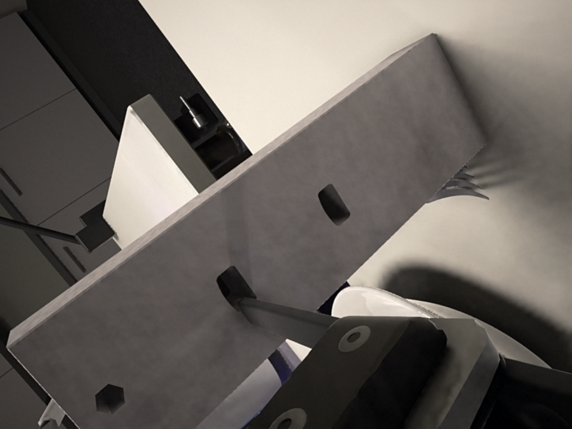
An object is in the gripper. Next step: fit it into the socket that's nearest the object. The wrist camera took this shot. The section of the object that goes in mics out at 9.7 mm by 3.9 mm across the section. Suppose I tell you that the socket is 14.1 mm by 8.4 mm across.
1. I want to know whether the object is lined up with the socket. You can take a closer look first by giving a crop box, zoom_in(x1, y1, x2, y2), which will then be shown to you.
zoom_in(160, 230, 320, 390)
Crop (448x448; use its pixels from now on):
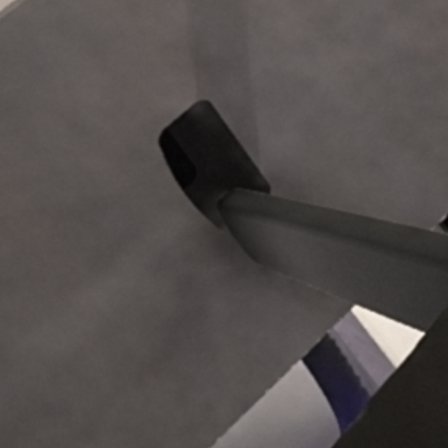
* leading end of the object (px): [241, 224]
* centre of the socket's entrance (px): [212, 168]
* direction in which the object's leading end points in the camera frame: [-0.45, 0.05, 0.89]
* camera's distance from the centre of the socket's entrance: 14.9 cm
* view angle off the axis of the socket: 23°
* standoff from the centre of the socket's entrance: 1.4 mm
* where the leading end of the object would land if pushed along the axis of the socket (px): [236, 223]

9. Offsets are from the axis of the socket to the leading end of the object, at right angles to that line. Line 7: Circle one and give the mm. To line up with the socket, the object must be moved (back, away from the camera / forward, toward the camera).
Forward, toward the camera, 4.5 mm

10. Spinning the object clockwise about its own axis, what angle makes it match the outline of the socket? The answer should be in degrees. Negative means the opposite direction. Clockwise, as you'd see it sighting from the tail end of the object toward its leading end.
-1

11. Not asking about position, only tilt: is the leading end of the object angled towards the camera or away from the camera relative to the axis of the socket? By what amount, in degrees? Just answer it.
away, 1°

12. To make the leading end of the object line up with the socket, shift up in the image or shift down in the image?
up
